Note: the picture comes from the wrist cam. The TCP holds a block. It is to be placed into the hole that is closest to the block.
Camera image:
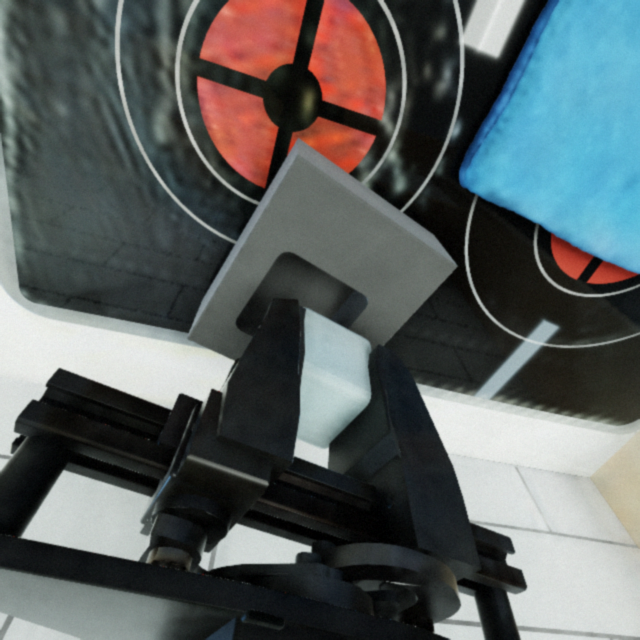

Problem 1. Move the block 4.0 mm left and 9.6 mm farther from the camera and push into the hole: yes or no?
No. That move goes the wrong way. Tilt the block's rear end 5 deg right and 3 deg closer to the camera, pivoting on its leading end. Turn it 2 deg clockwise, as seen from its rear end. Shift the block 4.0 mm left and 9.6 mm closer to the camera. Then guide it straight in.
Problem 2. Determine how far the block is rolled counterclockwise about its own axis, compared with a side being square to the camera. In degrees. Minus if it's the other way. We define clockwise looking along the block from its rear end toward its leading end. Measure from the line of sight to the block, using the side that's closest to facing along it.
-28
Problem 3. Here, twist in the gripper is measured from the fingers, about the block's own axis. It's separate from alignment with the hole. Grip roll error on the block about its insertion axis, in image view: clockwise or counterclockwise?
clockwise
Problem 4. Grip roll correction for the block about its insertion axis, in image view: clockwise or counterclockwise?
counterclockwise
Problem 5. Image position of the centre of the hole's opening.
(301, 313)
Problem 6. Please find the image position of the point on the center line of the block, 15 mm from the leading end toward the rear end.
(313, 385)
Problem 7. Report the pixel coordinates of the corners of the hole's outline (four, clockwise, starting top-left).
(284, 247), (372, 300), (315, 367), (231, 326)
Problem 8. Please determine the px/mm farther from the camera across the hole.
2.9
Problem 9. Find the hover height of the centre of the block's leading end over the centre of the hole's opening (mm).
4.5
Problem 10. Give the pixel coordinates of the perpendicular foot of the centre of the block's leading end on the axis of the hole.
(301, 321)
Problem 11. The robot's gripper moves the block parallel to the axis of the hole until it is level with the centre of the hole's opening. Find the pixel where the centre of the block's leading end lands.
(315, 339)
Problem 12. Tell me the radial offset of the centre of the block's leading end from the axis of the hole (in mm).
10.4
